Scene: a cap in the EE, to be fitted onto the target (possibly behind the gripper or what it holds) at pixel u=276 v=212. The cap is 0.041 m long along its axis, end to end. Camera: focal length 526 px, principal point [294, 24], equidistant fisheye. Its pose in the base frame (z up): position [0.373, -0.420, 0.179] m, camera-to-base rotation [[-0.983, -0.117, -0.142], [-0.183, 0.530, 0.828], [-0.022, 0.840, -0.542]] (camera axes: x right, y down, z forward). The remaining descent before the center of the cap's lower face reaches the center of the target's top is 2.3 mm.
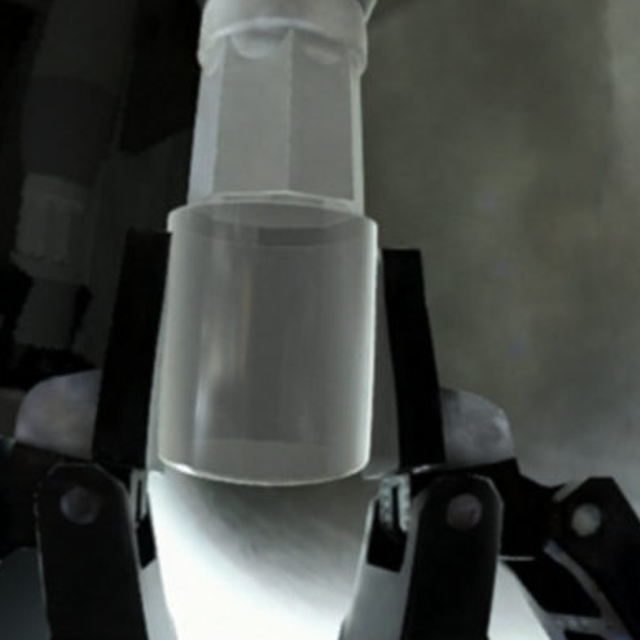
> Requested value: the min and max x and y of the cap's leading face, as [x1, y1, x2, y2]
[168, 200, 376, 247]

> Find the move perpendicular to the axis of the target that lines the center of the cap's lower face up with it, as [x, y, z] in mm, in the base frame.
[-0.2, -2.9, 0.0]

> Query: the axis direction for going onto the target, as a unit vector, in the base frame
[0.00, 0.00, -1.00]

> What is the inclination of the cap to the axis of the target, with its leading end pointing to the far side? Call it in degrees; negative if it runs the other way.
+2

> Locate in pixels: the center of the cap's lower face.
[272, 228]

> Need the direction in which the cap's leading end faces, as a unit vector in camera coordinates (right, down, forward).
[0.03, -0.82, 0.58]

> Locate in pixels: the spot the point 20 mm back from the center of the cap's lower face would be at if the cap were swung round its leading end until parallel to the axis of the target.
[268, 342]

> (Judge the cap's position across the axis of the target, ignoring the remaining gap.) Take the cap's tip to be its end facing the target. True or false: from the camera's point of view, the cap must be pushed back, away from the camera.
False

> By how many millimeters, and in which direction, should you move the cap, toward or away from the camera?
2.9 mm toward the camera

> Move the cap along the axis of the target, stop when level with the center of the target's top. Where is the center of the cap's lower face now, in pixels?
[272, 215]
